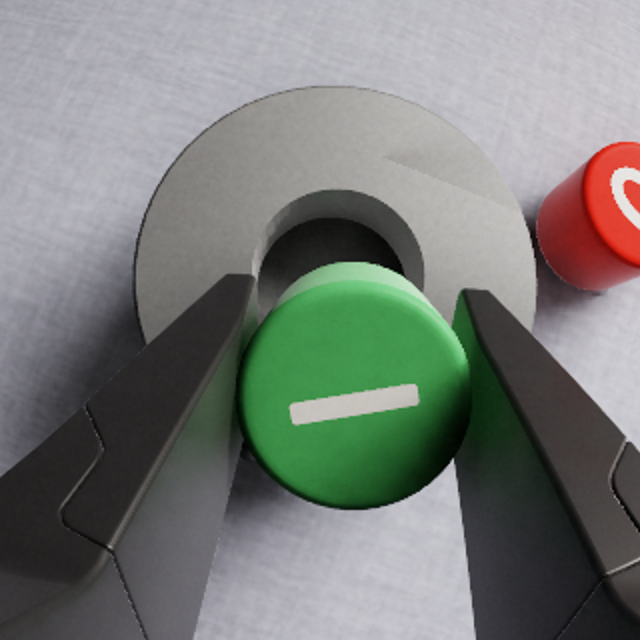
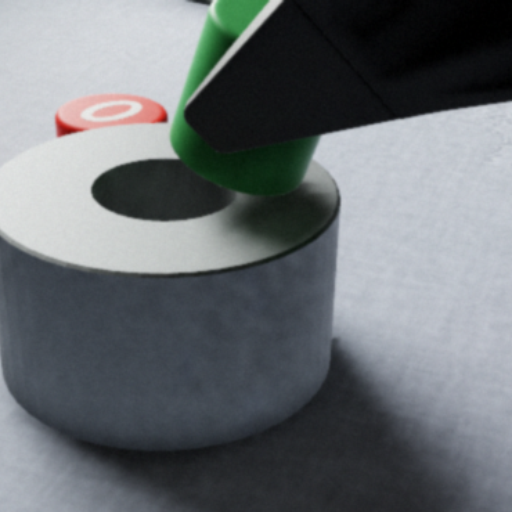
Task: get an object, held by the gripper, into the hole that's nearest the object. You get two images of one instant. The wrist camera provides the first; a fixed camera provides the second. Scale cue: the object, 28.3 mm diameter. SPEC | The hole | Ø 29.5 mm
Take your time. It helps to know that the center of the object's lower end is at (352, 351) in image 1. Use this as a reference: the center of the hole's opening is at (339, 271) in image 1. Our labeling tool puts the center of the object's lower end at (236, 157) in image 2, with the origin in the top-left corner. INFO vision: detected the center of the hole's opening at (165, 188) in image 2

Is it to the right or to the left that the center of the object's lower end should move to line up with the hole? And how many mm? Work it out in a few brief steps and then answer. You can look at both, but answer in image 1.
Leading end at (352, 351), hole at (339, 271)
Gap along the axis ≈ 6.5 mm
Pushed straight in, it lands at (348, 354)
Its miss has a component of 8.5 px to the right
Scale that way ≈ 5.92 px/mm
Offset = 8.5 / 5.92 = 1.4 mm
Answer: Left, 1.4 mm
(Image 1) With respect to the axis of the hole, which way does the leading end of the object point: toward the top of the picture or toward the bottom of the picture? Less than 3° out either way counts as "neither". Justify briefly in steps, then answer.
Leading end at (352, 351)
20 mm back along its center line: (353, 383)
If it were straight, that would be at (367, 337)
The difference has a component of 45.7 px toward the bottom of the picture
At about 7.76 px/mm, that's 45.7 / 7.76 = 5.9 mm
Its back end leans asin(5.9 / 20) = 17° that way, so its leading end points toward the top of the picture
Answer: Up
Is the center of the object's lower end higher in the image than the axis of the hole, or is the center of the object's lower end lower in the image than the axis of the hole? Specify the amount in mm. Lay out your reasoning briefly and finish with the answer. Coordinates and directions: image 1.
Leading end at (352, 351), hole at (339, 271)
Gap along the axis ≈ 6.5 mm
Pushed straight in, it lands at (348, 354)
Its miss has a component of 83.0 px toward the bottom of the picture
Scale that way ≈ 5.88 px/mm
Offset = 83.0 / 5.88 = 14.1 mm
Answer: Lower, 14.1 mm
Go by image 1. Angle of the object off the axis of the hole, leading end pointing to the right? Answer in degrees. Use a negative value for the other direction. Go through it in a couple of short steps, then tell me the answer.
Leading end at (352, 351)
20 mm back along its center line: (353, 383)
If it were straight, that would be at (367, 337)
The difference has a component of 13.3 px to the left
At about 7.72 px/mm, that's 13.3 / 7.72 = 1.7 mm
Its back end leans asin(1.7 / 20) = 5° that way, so its leading end points to the right
Answer: 5
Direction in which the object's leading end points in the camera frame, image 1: [0.08, -0.25, 0.97]
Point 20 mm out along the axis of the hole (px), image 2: (163, 94)
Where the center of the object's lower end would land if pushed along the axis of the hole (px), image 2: (235, 187)
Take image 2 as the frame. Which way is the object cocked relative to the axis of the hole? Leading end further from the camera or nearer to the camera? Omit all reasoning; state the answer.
Further
